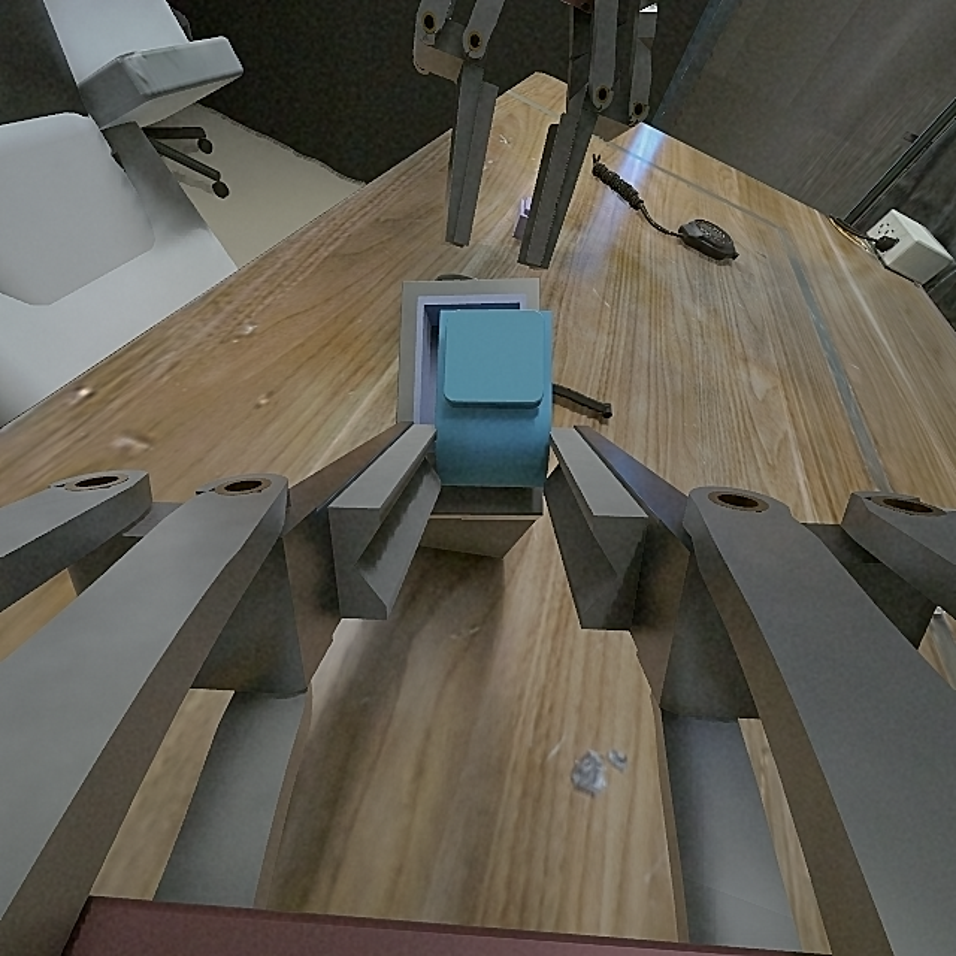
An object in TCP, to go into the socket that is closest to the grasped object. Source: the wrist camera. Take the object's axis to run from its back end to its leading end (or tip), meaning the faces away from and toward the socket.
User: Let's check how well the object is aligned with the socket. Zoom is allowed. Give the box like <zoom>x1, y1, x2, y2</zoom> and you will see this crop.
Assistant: <zoom>260, 170, 710, 620</zoom>
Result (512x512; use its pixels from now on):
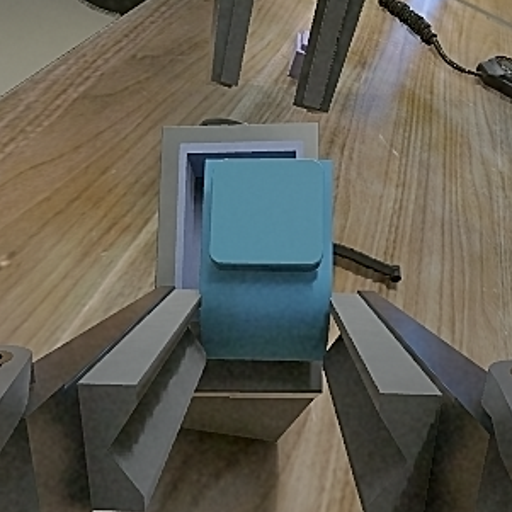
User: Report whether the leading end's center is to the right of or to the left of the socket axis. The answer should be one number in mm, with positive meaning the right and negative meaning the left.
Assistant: 5.6
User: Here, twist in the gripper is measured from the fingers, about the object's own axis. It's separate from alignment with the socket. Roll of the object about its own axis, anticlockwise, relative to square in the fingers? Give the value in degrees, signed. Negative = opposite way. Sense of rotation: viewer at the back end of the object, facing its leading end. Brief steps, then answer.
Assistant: Across its leading end, its midline runs from (210, 275) to (323, 277)
Square in the fingers, that would run from (210, 275) to (323, 277)
So it's rolled about 0°
=> 0
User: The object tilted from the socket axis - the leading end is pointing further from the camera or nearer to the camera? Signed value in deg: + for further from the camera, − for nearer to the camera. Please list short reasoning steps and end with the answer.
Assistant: Leading end at (266, 276)
20 mm back along its center line: (266, 248)
If it were straight, that would be at (264, 250)
The difference has a component of 1.2 px further from the camera
At about 4.01 px/mm, that's 1.2 / 4.01 = 0.3 mm
Its back end leans asin(0.3 / 20) = 1° that way, so its leading end points nearer to the camera
=> -1
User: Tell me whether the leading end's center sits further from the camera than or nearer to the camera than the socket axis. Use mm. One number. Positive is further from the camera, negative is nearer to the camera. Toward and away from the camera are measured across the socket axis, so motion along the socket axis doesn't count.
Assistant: -17.7
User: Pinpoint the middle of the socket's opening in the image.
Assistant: (239, 228)
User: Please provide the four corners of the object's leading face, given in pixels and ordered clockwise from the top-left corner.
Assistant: (214, 197), (323, 197), (322, 361), (206, 358)
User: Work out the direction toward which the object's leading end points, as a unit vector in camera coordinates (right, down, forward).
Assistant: [0.04, 0.17, 0.98]
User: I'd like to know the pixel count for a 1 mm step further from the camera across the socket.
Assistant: 3.2
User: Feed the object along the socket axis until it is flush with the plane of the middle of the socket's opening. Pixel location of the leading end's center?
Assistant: (267, 282)
